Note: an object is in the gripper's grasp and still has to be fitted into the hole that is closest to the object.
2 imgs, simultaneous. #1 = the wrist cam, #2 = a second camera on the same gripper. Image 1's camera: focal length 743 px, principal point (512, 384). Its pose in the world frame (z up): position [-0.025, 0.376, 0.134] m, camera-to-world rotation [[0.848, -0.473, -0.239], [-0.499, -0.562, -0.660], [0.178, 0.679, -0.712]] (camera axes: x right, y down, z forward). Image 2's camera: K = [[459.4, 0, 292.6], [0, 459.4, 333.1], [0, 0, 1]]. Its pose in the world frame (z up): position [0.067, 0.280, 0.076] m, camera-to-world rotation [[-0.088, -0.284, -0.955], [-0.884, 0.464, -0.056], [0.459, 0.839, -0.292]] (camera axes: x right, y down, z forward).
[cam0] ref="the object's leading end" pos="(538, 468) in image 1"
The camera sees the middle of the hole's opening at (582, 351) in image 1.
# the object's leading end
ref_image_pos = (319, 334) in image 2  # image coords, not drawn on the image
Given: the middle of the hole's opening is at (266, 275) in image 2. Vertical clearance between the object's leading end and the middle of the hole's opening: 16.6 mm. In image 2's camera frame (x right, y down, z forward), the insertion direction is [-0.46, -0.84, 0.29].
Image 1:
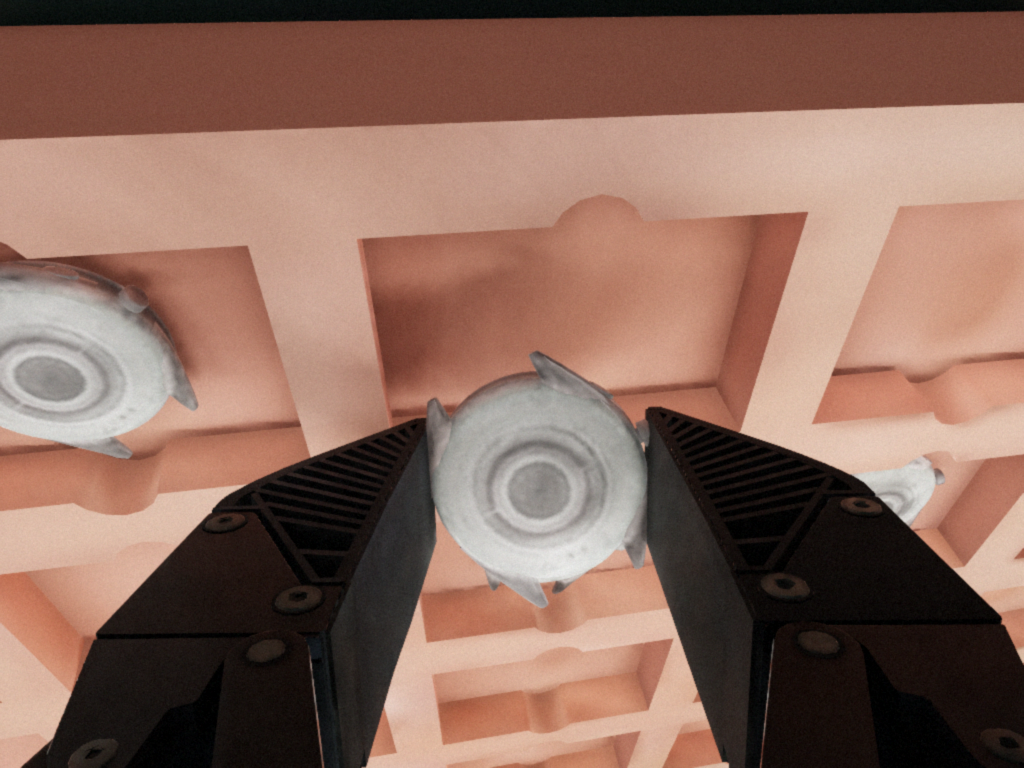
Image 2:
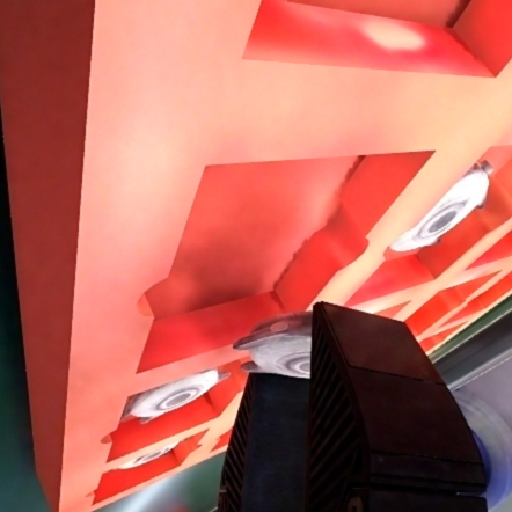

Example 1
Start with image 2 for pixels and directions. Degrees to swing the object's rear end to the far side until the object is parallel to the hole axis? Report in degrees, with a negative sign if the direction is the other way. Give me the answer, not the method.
+7
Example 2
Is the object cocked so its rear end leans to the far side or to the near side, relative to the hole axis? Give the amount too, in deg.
7 deg to the near side
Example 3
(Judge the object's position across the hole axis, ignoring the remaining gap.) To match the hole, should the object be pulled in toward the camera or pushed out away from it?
Pulled in
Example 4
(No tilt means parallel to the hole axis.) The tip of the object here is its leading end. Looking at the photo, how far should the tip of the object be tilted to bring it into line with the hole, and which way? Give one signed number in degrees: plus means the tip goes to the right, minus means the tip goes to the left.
-28°
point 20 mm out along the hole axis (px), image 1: (608, 421)
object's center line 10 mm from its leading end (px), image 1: (538, 490)
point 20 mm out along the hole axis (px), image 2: (300, 337)
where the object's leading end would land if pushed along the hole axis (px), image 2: (294, 289)
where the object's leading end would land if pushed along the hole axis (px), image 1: (522, 410)
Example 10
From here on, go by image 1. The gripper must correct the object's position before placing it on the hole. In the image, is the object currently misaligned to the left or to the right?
To the left
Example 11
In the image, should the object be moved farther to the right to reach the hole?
Yes
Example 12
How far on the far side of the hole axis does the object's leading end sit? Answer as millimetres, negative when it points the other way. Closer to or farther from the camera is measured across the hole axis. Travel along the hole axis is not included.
+11.4
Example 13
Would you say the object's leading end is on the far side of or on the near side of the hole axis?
far side
